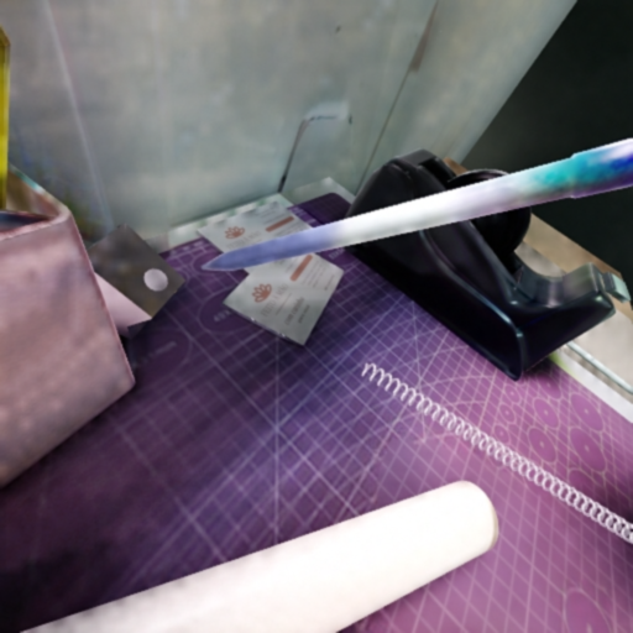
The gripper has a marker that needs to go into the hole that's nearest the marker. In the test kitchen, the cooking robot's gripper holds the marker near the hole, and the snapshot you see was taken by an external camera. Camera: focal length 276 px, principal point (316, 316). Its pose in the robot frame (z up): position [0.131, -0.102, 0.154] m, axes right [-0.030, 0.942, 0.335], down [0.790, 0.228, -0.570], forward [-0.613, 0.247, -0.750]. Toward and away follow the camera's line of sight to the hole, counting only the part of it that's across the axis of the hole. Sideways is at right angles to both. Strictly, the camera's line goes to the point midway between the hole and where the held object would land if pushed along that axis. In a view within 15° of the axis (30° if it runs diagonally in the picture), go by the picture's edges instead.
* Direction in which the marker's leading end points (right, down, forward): [-0.86, 0.07, 0.51]
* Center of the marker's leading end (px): (203, 267)
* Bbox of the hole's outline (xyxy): [144, 268, 167, 290]
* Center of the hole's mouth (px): (156, 279)
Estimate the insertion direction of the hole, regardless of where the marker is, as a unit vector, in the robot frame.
[-0.20, -0.59, -0.78]
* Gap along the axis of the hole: 34.9 mm
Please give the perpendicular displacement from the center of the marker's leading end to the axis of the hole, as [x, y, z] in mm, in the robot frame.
[-1.9, -2.0, 2.0]
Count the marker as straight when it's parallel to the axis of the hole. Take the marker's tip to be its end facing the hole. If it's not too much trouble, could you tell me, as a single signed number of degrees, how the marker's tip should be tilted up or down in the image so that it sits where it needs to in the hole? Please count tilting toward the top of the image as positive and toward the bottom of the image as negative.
-6°
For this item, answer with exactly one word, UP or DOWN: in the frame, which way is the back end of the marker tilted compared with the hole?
DOWN
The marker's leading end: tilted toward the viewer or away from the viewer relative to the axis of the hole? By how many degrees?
Toward, 1 degree
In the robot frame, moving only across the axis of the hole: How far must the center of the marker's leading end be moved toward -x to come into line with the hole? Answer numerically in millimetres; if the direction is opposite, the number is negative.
1.9
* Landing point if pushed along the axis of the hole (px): (159, 286)
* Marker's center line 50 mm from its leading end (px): (310, 241)
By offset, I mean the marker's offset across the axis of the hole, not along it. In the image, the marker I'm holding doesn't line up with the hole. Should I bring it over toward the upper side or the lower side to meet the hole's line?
upper
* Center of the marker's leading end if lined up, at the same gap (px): (199, 259)
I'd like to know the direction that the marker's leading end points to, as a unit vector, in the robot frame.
[-0.23, -0.66, -0.71]
